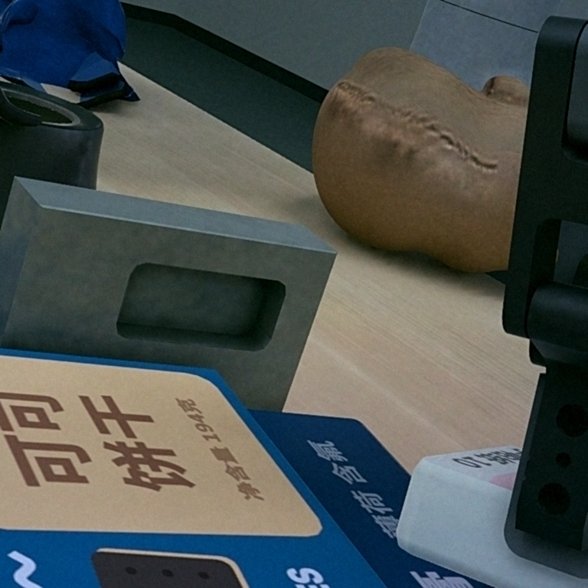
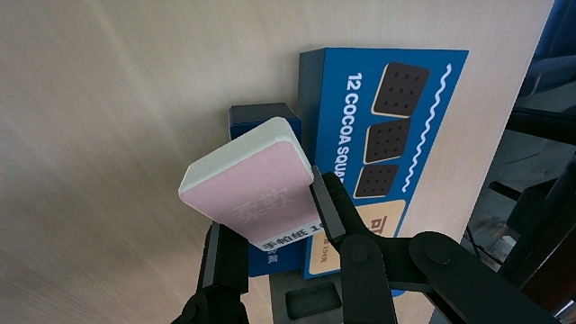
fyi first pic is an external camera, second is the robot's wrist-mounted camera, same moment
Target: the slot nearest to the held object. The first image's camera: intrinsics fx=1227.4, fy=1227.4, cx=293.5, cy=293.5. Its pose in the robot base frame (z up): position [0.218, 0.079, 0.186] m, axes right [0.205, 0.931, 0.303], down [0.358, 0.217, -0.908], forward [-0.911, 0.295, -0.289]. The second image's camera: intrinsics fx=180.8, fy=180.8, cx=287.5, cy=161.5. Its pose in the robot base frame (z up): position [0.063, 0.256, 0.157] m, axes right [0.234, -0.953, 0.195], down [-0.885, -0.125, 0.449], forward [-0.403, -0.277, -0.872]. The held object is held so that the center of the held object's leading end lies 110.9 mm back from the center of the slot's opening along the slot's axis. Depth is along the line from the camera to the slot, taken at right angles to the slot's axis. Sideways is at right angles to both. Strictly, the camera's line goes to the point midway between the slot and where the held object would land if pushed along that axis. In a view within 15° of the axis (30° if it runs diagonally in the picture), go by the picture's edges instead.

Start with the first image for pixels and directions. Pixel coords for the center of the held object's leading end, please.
(448,490)
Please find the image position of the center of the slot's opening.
(203,308)
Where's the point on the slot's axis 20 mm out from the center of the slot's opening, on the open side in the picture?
(231,337)
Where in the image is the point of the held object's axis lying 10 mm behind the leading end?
(485,505)
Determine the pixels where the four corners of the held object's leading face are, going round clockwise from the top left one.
(413,455), (500,444), (477,520), (387,543)
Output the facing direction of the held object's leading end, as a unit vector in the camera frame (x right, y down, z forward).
[-0.80, -0.28, 0.52]
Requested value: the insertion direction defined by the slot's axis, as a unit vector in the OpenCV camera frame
[-0.47, -0.41, 0.79]
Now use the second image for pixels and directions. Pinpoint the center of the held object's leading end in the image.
(298,226)
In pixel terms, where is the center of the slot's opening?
(312,299)
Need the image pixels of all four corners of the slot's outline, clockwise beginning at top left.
(283,292), (333,280), (343,306), (288,321)
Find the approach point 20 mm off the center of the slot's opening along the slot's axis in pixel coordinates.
(312,288)
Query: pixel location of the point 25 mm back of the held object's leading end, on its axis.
(281,206)
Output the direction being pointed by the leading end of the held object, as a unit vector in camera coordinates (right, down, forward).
[0.42, 0.68, 0.60]
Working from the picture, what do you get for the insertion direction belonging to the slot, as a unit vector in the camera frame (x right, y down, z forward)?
[0.05, 0.88, 0.47]
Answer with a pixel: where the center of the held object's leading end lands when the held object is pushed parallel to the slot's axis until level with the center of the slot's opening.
(301,308)
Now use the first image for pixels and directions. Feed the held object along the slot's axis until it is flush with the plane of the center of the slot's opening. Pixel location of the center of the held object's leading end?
(245,299)
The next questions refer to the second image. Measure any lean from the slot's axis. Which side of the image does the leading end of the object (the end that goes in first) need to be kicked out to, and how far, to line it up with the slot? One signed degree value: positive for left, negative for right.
21°
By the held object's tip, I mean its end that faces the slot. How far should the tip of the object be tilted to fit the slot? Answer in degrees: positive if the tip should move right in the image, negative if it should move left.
-21°
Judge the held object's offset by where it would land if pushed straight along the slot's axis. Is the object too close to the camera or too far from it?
Too close
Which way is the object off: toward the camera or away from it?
Toward the camera, 8.1 mm.
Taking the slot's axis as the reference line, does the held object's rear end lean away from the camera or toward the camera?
Toward
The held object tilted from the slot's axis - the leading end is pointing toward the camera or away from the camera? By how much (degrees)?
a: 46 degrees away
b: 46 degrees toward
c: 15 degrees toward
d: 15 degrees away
d
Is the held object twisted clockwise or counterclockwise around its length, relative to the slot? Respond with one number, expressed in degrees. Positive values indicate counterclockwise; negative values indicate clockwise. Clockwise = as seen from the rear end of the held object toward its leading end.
-5
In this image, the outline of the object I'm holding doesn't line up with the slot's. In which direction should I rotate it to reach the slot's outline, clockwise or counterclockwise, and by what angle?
Counterclockwise, 5°.
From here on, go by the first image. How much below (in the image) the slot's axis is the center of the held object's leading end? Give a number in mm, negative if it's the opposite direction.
-10.9
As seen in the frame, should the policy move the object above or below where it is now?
Below
